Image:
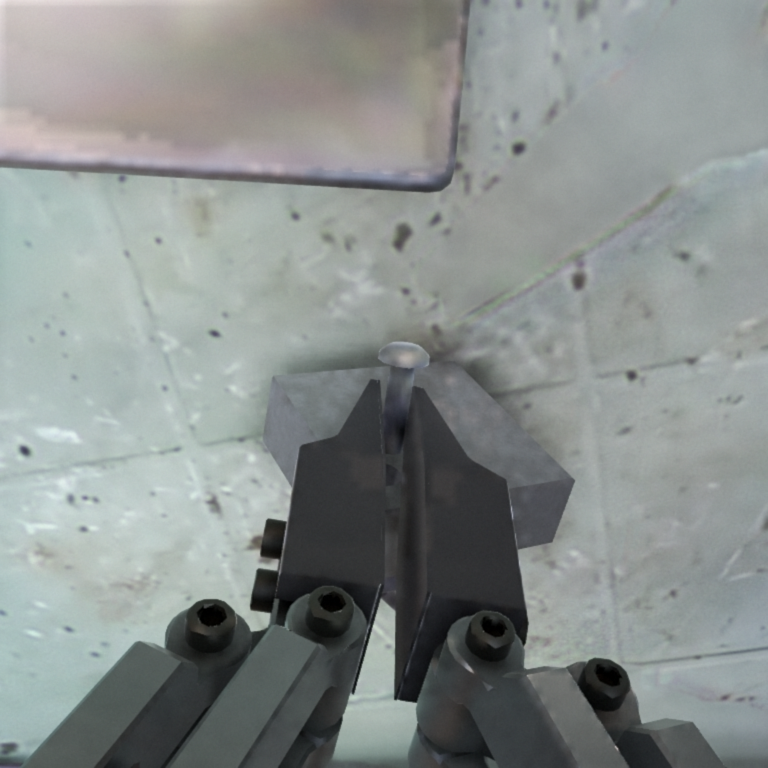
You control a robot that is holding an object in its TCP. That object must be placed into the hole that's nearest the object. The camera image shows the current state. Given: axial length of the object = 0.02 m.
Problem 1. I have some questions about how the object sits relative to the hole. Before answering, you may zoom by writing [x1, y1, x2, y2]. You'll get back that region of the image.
[270, 320, 500, 550]
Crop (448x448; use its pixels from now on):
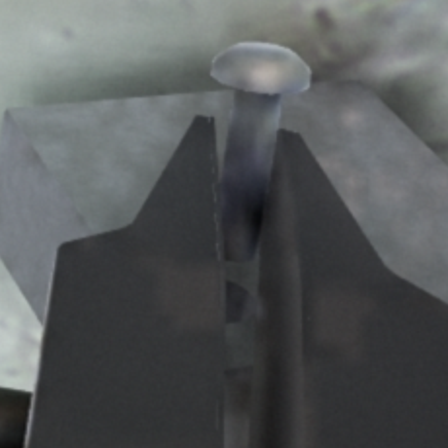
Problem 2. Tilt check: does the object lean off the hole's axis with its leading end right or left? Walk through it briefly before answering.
Leading end at [234, 252]
20 mm back along its center line: [264, 53]
If it were straight, that would be at [278, 69]
The difference has a component of 17.0 px left
At about 11.16 px/mm, that's 17.0 / 11.16 = 1.5 mm
Its back end leans asin(1.5 / 20) = 4° that way, so its leading end points right
=> Right
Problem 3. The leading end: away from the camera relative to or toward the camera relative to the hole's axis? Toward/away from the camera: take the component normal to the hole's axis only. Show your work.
Leading end at [234, 252], hole at [219, 300]
Gap along the axis ≈ 2.2 mm
Pushed straight in, it lands at [230, 271]
Its miss has a component of 31.4 px away from the camera
Scale that way ≈ 6.07 px/mm
Offset = 31.4 / 6.07 = 5.2 mm
=> Away
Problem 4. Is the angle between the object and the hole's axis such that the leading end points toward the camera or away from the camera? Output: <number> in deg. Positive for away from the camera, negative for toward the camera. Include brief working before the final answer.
If it were straight, the object would be seen about 57° from end-on
It's seen about 65° from end-on
Its back end leans 65 - 57 = 8° away from the camera, so its leading end points toward the camera
=> -8
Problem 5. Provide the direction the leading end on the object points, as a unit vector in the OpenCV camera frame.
[-0.13, 0.93, 0.35]
